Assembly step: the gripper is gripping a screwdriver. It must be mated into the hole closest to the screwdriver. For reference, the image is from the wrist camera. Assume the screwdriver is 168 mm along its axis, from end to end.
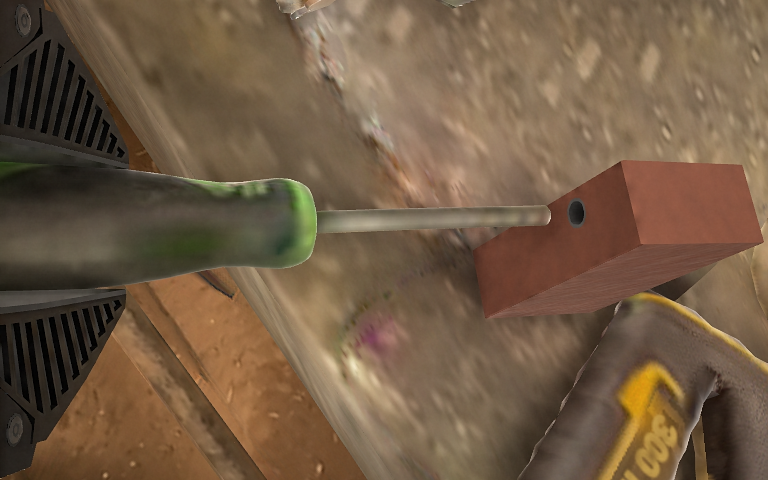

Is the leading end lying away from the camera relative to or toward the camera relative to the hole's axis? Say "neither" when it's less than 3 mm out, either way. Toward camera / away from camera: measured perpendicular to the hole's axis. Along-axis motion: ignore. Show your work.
Leading end at (546, 215), hole at (576, 213)
Gap along the axis ≈ 5.3 mm
Pushed straight in, it lands at (562, 215)
Its miss has a component of 14.1 px away from the camera
Scale that way ≈ 2.31 px/mm
Offset = 14.1 / 2.31 = 6.1 mm
So: Away
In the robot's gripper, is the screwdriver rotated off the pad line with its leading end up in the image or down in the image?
Up
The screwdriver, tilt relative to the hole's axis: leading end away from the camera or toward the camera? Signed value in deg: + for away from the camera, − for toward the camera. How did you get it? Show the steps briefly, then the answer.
Leading end at (546, 215)
50 mm back along its center line: (380, 215)
If it were straight, that would be at (386, 214)
The difference has a component of 6.6 px away from the camera
At about 1.8 px/mm, that's 6.6 / 1.8 = 3.7 mm
Its rear end leans asin(3.7 / 50) = 4° that way, so its leading end points toward the camera
So: -4
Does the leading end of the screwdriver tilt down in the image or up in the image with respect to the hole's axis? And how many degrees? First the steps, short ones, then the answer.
Leading end at (546, 215)
50 mm back along its center line: (380, 215)
If it were straight, that would be at (386, 214)
The difference has a component of 0.9 px down in the image
At about 3.95 px/mm, that's 0.9 / 3.95 = 0.2 mm
Its rear end leans asin(0.2 / 50) = 0° that way
So: 0°
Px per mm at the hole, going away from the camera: 2.4
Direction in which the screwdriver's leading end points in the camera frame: [0.92, -0.01, 0.39]
